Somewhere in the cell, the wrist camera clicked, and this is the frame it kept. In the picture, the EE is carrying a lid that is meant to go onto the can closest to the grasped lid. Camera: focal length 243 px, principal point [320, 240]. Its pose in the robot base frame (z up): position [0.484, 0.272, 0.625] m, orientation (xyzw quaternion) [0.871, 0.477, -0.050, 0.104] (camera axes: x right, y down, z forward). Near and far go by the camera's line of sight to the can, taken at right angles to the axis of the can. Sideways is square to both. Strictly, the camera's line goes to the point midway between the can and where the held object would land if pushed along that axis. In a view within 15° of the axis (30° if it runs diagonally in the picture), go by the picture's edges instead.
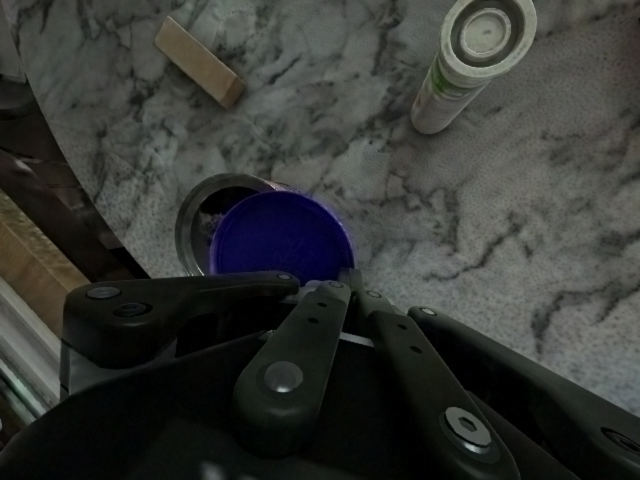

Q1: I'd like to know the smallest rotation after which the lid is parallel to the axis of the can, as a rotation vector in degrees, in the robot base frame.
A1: [0, 2, 0]
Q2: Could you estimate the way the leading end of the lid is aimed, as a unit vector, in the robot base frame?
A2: [0.03, 0.00, -1.00]
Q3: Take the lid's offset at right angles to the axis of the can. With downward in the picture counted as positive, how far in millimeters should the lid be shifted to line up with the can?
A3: -24.3 mm
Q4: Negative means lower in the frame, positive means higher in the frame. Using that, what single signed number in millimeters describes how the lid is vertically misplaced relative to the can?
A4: -24.3 mm
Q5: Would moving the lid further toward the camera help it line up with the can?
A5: No
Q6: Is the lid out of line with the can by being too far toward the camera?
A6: Yes
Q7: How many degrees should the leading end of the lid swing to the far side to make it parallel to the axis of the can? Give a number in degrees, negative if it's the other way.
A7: 0.1
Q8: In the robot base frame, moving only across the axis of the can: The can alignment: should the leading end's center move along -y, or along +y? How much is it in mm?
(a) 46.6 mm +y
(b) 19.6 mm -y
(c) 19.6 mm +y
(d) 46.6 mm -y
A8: b
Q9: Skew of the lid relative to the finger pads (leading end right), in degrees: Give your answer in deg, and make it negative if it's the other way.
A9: 5.0
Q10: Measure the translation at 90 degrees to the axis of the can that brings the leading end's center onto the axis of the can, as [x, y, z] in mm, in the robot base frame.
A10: [-27.8, -19.6, 0.0]
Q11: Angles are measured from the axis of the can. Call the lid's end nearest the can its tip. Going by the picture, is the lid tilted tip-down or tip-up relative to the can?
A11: tip-down
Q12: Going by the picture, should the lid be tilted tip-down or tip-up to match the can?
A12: tip-up
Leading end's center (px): [282, 265]
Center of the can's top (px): [234, 242]
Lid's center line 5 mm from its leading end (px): [279, 267]
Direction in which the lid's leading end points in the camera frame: [0.20, -0.11, 0.97]
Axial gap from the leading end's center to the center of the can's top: 1.7 mm
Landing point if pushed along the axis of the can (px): [283, 264]
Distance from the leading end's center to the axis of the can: 34.0 mm
